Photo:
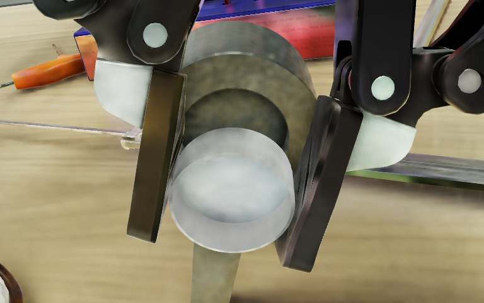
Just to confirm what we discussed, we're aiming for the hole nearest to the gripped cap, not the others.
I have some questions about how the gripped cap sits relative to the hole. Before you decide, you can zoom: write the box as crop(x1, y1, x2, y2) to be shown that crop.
crop(150, 30, 380, 260)
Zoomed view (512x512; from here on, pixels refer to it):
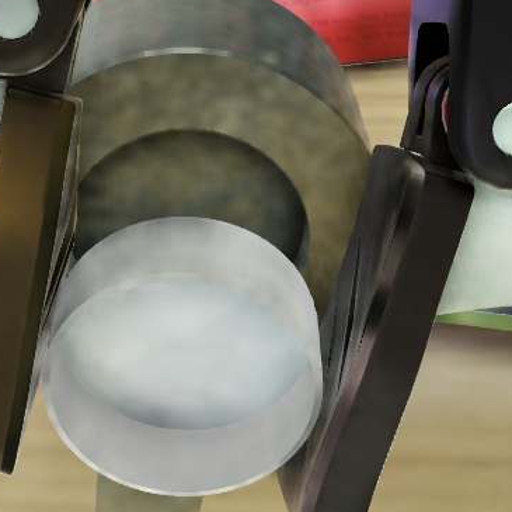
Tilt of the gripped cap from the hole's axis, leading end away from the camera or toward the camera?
toward
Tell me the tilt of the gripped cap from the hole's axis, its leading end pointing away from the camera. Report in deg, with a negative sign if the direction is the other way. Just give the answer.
-7
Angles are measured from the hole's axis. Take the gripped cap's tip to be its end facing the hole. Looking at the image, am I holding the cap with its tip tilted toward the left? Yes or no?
No
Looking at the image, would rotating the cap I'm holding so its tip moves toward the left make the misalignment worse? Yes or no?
No
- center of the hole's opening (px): (186, 244)
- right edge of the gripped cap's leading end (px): (317, 324)
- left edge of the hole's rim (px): (61, 246)
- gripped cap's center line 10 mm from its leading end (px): (182, 382)
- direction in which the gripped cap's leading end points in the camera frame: [0.02, -0.55, 0.83]
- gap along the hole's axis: 19 mm
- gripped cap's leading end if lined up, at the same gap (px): (187, 321)
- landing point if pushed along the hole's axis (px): (184, 246)
